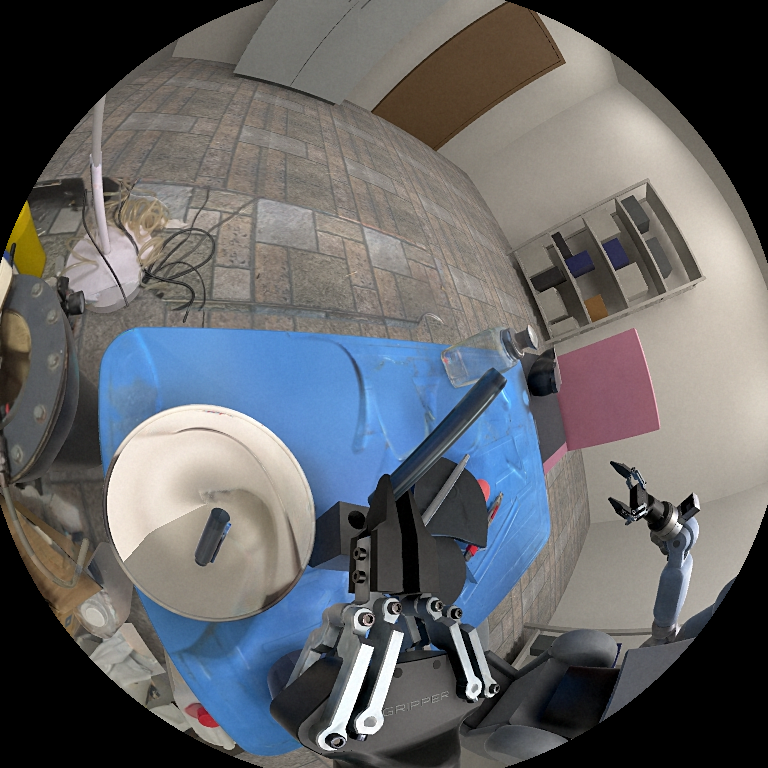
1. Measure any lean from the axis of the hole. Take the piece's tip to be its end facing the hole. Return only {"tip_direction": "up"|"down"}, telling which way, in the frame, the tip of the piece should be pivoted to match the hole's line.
{"tip_direction": "up"}

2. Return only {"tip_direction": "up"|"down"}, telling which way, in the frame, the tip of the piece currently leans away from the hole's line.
{"tip_direction": "down"}

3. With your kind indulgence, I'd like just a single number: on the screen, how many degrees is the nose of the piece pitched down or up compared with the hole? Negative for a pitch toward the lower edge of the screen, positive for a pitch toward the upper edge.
-6°

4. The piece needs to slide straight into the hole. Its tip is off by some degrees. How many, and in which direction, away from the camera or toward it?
12 degrees, toward the camera.

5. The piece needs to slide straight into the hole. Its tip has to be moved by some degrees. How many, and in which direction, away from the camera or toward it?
12 degrees, away from the camera.

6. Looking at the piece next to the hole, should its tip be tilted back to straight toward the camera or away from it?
Its tip should be tilted back away from the camera.

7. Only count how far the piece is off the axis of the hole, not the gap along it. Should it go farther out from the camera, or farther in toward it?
Farther out from the camera, 4.2 mm.

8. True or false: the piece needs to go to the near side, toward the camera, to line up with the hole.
False

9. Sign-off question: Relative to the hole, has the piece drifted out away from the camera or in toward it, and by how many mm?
In toward the camera, 4.2 mm
